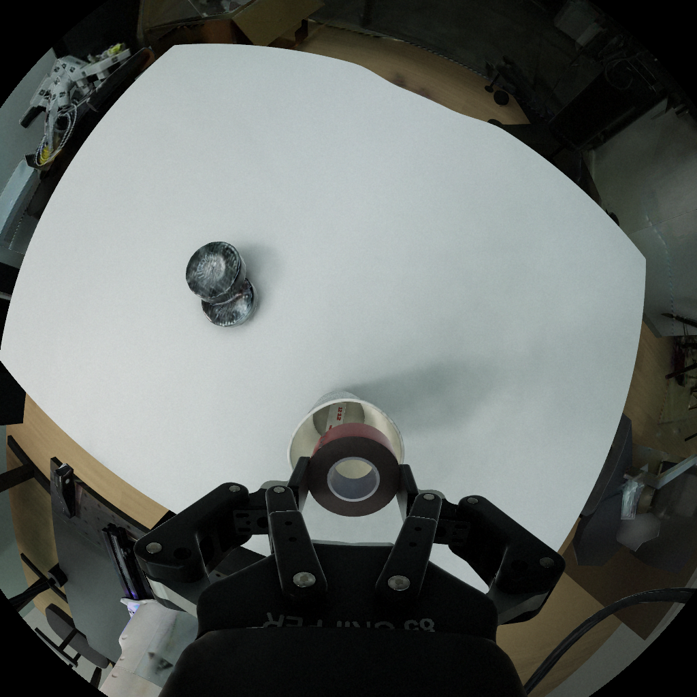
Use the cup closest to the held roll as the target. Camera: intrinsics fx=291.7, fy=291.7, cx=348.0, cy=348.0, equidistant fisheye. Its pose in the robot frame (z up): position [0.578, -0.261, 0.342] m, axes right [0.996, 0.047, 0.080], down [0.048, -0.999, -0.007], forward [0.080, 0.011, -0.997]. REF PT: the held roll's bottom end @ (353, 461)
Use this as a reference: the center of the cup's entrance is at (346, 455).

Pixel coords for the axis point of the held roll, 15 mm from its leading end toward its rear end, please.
(353, 471)

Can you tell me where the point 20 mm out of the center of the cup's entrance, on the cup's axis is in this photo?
(349, 465)

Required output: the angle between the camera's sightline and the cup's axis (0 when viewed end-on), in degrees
21.1°

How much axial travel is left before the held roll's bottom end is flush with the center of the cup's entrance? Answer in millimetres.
31.9 mm

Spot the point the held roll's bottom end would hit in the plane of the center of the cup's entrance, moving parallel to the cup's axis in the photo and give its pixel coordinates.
(349, 445)

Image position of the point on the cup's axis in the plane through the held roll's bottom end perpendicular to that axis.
(350, 472)

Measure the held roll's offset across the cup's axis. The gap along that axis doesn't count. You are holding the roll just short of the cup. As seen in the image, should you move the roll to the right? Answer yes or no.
No

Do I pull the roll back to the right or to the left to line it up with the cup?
left

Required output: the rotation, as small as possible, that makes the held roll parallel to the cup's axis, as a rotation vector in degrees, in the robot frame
[-4, 6, 0]

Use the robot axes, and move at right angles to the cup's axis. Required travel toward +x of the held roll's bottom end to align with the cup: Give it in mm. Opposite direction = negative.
-1.4

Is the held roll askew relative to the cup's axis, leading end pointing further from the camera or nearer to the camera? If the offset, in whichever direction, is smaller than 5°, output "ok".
ok

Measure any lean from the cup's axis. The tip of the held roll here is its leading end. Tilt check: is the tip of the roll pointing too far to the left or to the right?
right

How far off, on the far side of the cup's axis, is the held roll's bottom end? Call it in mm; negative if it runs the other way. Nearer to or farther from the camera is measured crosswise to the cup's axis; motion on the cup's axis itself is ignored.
-7.8

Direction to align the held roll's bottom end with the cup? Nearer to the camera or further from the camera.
Further

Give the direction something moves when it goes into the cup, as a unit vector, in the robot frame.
[0.00, 0.00, -1.00]

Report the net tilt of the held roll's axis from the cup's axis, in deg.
6.8°
